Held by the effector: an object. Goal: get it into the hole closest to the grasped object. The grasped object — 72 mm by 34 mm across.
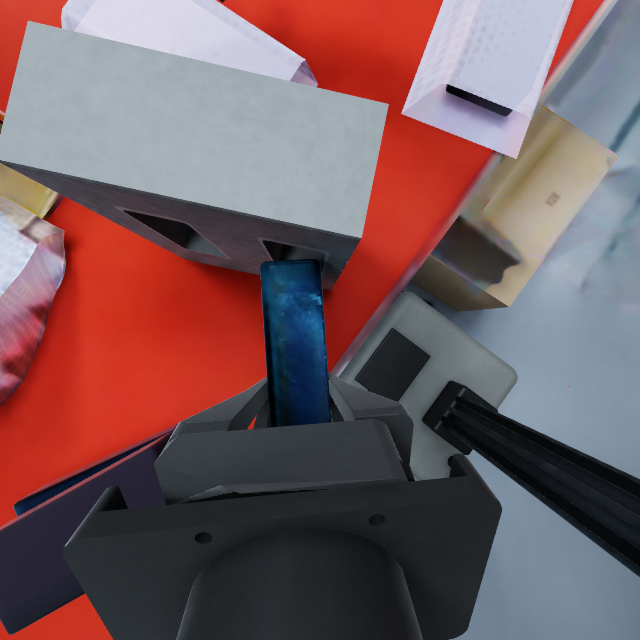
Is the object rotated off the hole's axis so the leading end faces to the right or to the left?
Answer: Left
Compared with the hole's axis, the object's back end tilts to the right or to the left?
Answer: Right
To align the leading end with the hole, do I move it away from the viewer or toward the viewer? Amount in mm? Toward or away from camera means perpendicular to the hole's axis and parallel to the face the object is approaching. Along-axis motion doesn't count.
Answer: Unclear from this view: probably between 14.0 mm toward and 1.0 mm toward. I'd look again from closer, or from another side.
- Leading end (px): (292, 270)
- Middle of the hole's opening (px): (297, 262)
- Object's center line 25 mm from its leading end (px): (295, 307)
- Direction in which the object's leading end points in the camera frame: [-0.07, -1.00, 0.00]
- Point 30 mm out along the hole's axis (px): (287, 306)
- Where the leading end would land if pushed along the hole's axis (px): (294, 262)
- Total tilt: 16 degrees
